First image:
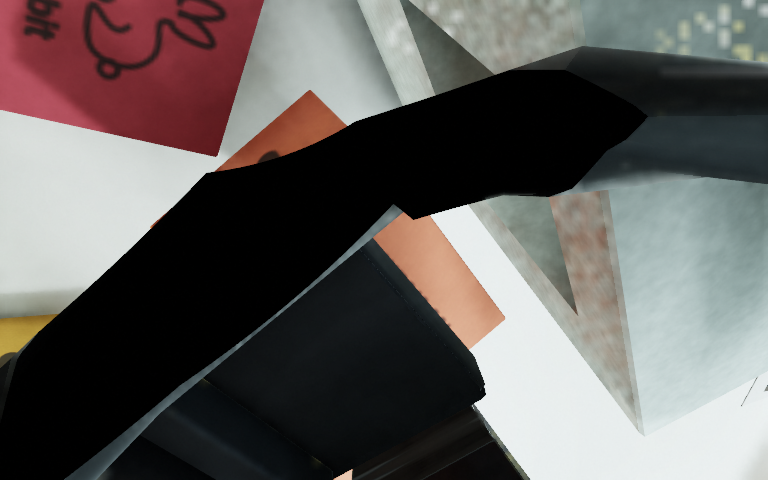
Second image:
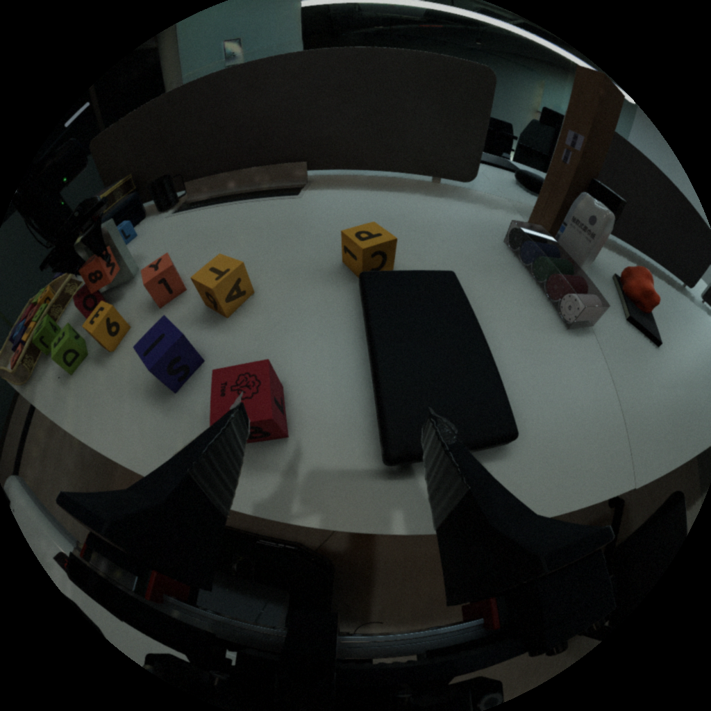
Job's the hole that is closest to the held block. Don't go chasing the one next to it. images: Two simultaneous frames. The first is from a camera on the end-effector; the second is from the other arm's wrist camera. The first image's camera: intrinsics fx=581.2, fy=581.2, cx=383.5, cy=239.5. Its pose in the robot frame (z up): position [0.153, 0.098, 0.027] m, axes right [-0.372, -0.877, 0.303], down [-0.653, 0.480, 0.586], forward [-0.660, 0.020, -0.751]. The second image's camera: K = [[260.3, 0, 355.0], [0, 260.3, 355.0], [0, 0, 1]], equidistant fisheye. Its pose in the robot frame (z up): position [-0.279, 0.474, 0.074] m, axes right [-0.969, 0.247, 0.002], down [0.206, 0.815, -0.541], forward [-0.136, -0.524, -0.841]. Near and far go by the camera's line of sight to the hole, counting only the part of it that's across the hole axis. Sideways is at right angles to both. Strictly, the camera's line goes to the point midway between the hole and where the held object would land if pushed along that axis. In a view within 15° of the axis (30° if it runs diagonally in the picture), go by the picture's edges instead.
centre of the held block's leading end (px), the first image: [407, 202]
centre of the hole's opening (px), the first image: [485, 150]
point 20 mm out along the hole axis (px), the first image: [392, 201]
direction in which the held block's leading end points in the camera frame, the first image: [0.76, -0.65, -0.01]
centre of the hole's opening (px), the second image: [98, 253]
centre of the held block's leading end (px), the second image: [104, 263]
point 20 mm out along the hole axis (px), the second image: [93, 260]
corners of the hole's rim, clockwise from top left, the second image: [83, 248], [101, 238], [113, 259], [95, 268]
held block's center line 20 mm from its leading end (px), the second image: [100, 268]
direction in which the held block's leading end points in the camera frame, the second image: [-0.39, -0.69, 0.61]
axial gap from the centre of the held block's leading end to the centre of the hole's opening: 16.4 mm
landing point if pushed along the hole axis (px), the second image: [108, 257]
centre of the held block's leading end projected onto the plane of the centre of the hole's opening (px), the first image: [470, 167]
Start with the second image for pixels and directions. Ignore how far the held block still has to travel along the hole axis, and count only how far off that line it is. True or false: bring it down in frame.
False
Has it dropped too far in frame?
Yes
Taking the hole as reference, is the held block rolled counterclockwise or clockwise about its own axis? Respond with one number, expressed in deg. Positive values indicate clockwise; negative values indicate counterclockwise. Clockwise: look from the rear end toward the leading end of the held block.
0
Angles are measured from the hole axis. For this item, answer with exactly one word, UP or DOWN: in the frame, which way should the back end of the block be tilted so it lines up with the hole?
DOWN
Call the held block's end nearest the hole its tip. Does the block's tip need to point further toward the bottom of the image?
No
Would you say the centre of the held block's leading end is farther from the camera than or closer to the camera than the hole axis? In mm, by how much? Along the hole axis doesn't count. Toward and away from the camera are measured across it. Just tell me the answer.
8.6 mm closer
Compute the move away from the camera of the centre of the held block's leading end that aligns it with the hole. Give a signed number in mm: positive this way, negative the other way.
8.6
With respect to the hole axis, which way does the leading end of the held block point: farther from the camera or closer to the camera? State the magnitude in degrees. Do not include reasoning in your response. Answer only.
11 deg farther
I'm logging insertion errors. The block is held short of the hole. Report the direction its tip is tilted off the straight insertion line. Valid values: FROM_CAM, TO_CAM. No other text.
FROM_CAM
